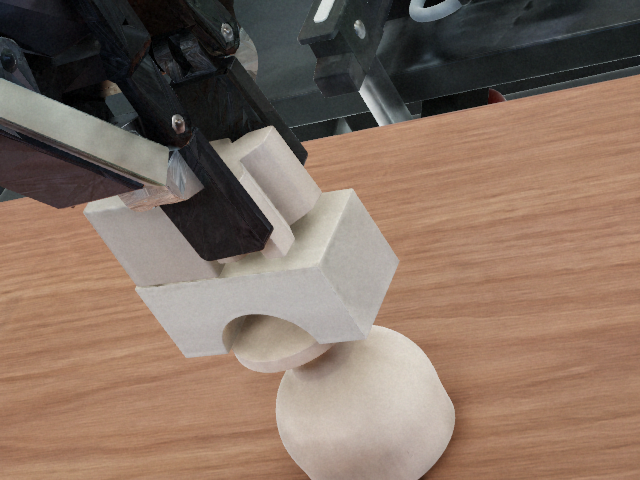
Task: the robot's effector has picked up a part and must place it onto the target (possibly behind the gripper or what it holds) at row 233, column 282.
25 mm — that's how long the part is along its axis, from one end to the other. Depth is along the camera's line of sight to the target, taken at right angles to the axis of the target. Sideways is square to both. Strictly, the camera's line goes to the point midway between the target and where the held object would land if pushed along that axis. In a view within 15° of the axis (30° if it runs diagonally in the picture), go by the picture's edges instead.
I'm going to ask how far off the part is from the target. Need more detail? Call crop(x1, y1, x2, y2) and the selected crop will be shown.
crop(130, 90, 370, 330)
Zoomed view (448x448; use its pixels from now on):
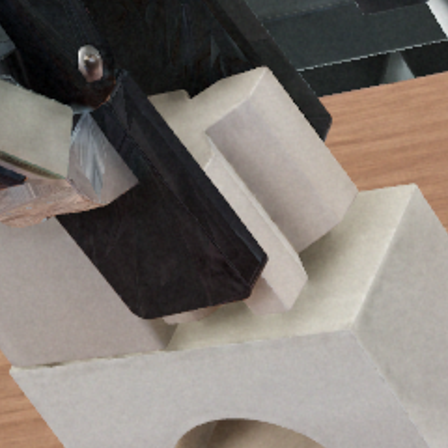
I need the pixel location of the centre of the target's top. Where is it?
(284, 267)
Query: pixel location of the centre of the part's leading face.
(263, 258)
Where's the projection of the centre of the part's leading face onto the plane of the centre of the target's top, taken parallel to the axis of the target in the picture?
(278, 281)
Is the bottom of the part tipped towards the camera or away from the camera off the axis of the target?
towards
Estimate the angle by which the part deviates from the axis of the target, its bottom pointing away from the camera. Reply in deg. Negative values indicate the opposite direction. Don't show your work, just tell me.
-3
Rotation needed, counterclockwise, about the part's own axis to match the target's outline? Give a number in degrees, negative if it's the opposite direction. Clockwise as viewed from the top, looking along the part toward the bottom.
6
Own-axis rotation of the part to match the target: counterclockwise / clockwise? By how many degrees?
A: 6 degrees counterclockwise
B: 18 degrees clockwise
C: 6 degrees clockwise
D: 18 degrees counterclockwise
A
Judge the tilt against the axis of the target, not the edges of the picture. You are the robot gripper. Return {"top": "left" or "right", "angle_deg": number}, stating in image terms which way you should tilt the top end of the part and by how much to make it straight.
{"top": "right", "angle_deg": 3}
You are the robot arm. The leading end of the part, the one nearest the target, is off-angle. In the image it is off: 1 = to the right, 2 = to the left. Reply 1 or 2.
1
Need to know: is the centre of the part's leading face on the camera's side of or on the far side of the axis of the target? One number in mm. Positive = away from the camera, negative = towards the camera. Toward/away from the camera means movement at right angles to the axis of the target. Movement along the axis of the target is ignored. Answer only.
-2.4
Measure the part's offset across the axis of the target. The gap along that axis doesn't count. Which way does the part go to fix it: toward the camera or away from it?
Away from the camera, 2.4 mm.
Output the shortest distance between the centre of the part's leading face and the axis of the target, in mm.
2.9 mm
